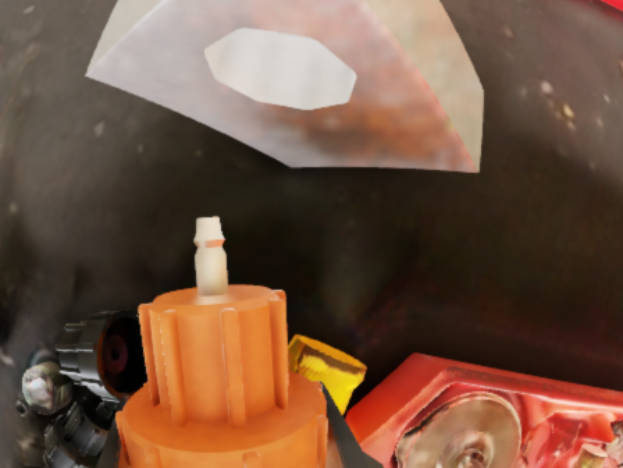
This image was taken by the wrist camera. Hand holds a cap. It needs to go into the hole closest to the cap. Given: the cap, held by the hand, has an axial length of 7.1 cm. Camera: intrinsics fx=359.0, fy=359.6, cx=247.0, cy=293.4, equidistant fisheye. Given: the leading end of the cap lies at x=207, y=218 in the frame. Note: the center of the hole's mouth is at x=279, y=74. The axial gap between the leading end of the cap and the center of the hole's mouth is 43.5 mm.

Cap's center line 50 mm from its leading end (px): x=221, y=392
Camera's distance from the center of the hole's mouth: 10.5 cm
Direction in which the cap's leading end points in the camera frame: [-0.06, -0.99, -0.16]
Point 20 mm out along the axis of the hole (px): x=264, y=137
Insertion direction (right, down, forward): [0.23, -0.97, -0.09]
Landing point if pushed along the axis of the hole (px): x=244, y=76
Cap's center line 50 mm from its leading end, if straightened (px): x=171, y=391
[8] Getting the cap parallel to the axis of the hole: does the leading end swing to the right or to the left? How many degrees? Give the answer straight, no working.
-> Right, 17 deg
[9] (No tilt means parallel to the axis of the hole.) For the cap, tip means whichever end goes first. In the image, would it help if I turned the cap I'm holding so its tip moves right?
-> Yes
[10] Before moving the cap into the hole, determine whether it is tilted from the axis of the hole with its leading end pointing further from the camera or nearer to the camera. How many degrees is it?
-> Nearer, 3 deg
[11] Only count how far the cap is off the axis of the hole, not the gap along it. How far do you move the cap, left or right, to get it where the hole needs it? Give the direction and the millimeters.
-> 9.4 mm right
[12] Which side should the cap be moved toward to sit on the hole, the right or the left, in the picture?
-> right
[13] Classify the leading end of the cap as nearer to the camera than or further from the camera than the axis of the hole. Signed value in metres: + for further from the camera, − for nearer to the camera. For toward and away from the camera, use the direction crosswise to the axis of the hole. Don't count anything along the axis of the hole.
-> 0.0062
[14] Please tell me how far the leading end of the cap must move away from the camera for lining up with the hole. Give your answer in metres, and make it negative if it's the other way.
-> -0.0062
